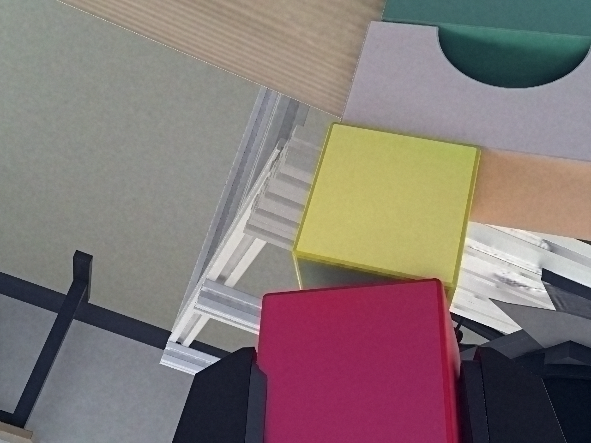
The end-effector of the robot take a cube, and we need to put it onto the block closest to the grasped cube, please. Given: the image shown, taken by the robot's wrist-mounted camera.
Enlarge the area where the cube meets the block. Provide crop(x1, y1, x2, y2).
crop(240, 123, 560, 443)
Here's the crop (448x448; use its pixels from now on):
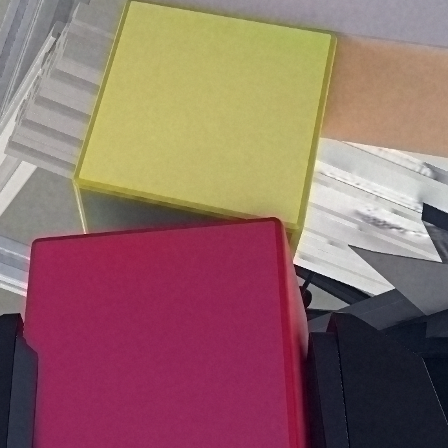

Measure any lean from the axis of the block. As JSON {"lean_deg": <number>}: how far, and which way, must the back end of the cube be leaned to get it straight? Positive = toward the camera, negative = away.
{"lean_deg": -7}

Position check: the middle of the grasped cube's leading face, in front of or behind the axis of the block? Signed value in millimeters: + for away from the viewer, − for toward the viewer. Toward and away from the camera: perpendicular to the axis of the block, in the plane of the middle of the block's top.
-4.9

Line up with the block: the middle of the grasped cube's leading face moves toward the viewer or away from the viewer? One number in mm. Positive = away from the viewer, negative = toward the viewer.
4.9

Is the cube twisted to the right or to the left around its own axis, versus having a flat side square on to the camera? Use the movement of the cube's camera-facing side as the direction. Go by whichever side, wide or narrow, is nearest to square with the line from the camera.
Left

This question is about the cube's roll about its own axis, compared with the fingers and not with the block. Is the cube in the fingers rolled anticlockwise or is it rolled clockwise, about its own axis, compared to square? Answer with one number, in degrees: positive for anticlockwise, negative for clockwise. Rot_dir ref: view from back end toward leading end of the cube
12

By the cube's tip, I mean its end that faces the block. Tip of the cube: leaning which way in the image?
Left

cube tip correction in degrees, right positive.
12

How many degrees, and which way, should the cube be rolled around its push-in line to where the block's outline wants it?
13° clockwise.

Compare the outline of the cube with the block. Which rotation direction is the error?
Counterclockwise
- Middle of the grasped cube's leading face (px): [176, 276]
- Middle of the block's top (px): [182, 250]
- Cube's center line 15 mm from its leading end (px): [176, 389]
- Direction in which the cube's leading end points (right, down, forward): [0.06, -0.83, 0.55]
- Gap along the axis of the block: 5.5 mm
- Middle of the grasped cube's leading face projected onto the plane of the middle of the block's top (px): [185, 237]
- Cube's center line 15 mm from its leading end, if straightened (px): [149, 389]
